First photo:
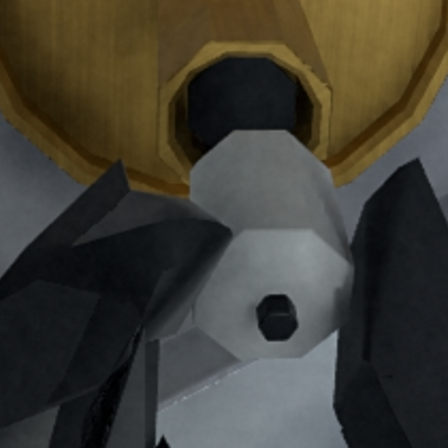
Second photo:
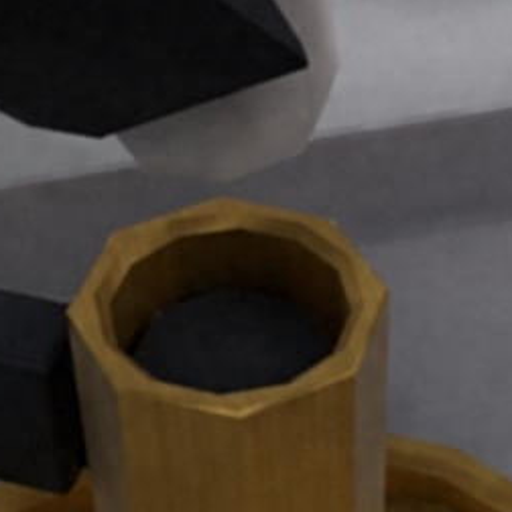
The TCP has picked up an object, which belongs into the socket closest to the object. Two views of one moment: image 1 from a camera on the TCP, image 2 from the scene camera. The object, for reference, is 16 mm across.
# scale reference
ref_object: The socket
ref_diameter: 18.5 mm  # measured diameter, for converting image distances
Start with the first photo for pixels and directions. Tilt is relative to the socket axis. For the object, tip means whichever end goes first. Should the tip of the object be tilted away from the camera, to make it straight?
Yes
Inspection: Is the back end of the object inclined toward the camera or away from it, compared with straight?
The back end is inclined 5° away from the camera.
